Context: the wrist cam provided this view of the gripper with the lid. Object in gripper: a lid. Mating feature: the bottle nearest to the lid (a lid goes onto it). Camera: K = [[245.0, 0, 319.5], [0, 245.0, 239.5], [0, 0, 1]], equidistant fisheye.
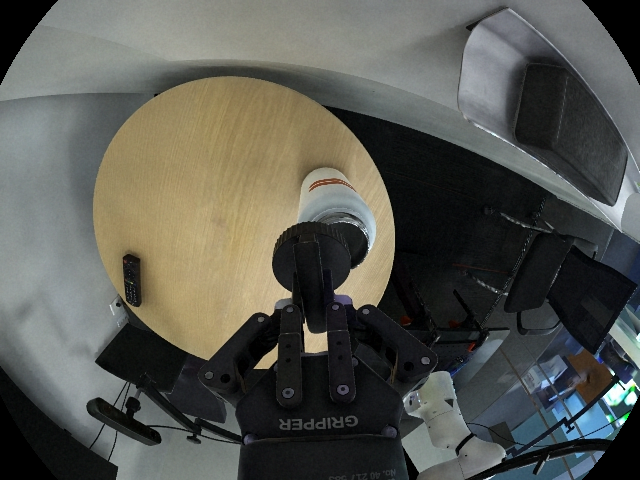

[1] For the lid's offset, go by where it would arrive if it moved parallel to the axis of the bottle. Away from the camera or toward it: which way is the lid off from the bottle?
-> toward
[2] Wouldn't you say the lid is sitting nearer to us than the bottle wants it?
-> Yes
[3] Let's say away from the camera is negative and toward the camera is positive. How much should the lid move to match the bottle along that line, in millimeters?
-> -6.0 mm
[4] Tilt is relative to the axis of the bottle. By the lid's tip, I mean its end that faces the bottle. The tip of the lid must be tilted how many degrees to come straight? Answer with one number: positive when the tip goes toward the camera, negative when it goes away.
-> -5.8°
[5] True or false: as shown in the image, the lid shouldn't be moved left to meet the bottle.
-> True
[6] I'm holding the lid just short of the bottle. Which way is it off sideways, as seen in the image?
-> Left.
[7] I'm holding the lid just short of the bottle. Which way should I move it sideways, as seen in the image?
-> Right.
